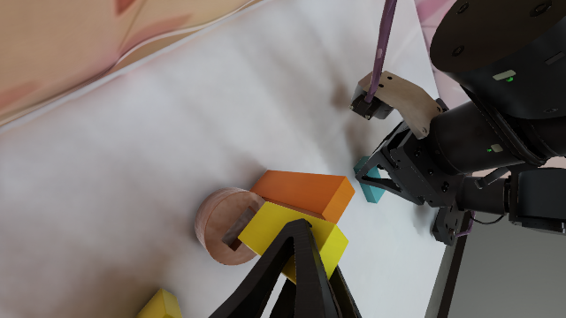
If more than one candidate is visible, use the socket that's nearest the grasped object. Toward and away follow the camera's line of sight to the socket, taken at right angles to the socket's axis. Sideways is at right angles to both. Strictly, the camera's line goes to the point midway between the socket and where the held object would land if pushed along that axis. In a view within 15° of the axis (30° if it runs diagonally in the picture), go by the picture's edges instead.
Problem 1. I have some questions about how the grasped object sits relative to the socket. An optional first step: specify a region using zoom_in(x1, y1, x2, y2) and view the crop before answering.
zoom_in(180, 120, 360, 300)
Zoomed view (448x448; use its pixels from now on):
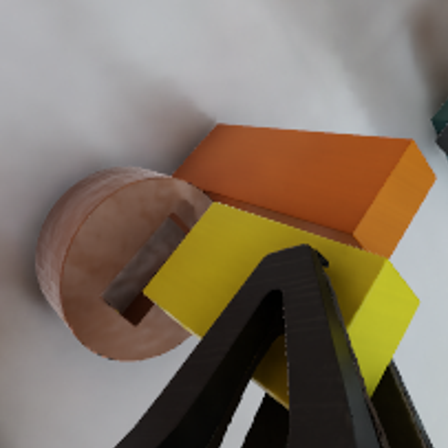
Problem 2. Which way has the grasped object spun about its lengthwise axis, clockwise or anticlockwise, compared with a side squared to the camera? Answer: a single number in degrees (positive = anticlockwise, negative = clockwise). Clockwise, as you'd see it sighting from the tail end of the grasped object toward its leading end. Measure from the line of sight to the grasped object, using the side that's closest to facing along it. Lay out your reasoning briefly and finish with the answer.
Across its leading end, its midline runs from (159, 307) to (229, 216)
Square to the camera, that would run from (168, 312) to (221, 210)
So it's rolled about 13° clockwise
=> -13
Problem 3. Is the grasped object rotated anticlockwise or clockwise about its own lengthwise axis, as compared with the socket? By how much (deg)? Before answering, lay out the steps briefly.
Across its leading end, its midline runs from (159, 307) to (229, 216)
Matched to the socket, that would run from (158, 306) to (229, 217)
So it's rolled about 1° anticlockwise
=> anticlockwise, 1°
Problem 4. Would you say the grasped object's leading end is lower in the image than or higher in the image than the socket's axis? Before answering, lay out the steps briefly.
Leading end at (195, 260), socket at (154, 268)
Gap along the axis ≈ 18.0 mm
Pushed straight in, it lands at (166, 244)
Its miss has a component of 26.5 px toward the top of the picture
Scale that way ≈ 3.63 px/mm
Offset = 26.5 / 3.63 = 7.3 mm
=> higher
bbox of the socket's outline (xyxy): [98, 210, 203, 327]
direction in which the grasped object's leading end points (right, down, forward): [-0.59, -0.01, 0.81]
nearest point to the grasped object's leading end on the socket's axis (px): (183, 286)
